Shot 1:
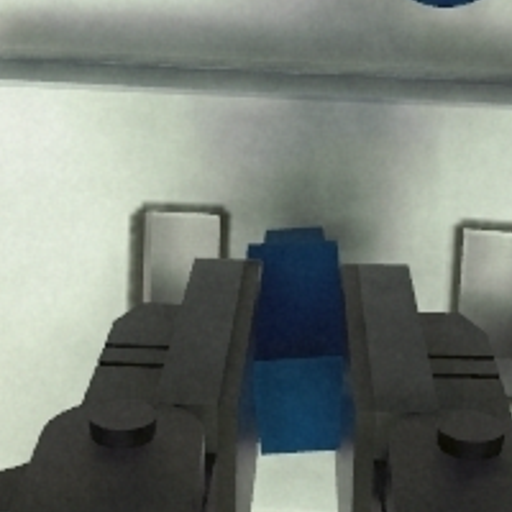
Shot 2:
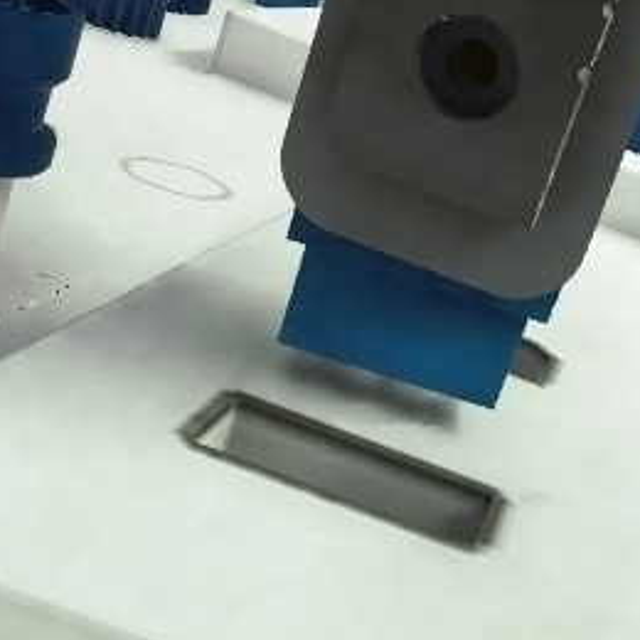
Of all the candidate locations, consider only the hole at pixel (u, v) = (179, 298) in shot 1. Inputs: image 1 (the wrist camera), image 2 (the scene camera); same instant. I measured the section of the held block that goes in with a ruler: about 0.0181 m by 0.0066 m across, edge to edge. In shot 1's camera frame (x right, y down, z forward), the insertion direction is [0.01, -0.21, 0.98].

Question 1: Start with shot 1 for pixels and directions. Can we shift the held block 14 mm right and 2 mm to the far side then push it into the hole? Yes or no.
No. That move goes the wrong way. Turn the held block 9 deg clockwise, as seen from its tail end. Move the held block 14 mm left and 2 mm to the far side. Then push it straight in.
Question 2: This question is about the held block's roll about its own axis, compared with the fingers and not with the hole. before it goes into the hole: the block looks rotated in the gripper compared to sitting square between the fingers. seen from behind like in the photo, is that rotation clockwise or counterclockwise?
counterclockwise
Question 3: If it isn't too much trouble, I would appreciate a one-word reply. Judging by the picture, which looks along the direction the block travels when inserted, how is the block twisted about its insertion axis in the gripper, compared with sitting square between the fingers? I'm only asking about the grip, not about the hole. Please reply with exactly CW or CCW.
CCW
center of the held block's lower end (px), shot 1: [303, 303]
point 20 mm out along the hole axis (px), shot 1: [163, 371]
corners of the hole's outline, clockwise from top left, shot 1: [143, 211], [220, 214], [214, 384], [139, 380]
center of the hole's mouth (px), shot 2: [349, 467]
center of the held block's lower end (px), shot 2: [391, 363]
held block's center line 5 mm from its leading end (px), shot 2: [411, 308]
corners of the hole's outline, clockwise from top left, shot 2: [189, 437], [235, 396], [492, 493], [473, 544]
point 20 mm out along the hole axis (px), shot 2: [439, 207]
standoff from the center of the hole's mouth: 3 mm
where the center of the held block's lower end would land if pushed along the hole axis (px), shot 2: [380, 397]
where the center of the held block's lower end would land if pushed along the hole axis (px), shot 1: [303, 293]
